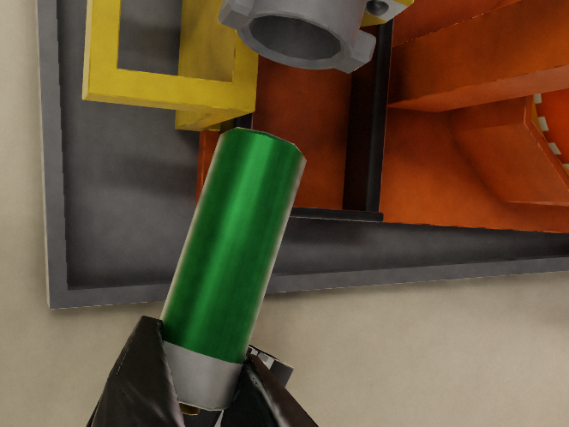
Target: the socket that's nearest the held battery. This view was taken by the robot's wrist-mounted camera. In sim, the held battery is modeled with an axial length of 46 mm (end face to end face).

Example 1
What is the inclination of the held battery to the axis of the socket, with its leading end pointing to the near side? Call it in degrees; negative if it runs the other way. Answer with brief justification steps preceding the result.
If it were straight, the held battery would be seen about 74° from end-on
It's seen about 76° from end-on
Its tail end leans 76 - 74 = 2° to the far side, so its leading end points to the near side
=> 2
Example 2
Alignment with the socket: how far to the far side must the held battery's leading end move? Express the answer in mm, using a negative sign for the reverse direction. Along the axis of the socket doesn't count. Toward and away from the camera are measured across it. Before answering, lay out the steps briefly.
Leading end at (264, 142), socket at (292, 43)
Gap along the axis ≈ 17.3 mm
Pushed straight in, it lands at (291, 47)
Its miss has a component of 4.7 px to the far side
Scale that way ≈ 2.51 px/mm
Offset = 4.7 / 2.51 = 1.9 mm
=> -1.9
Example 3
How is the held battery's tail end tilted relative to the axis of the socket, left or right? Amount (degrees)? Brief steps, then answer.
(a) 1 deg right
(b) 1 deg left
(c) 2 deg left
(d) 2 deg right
Leading end at (264, 142)
30 mm back along its center line: (209, 314)
If it were straight, that would be at (215, 316)
The difference has a component of 5.9 px left
At about 6.14 px/mm, that's 5.9 / 6.14 = 1.0 mm
Its tail end leans asin(1.0 / 30) = 2° that way, so its leading end points right
=> c
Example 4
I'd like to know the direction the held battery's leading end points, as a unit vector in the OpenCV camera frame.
[0.31, -0.95, 0.09]
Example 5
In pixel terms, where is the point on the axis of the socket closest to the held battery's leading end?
(265, 139)
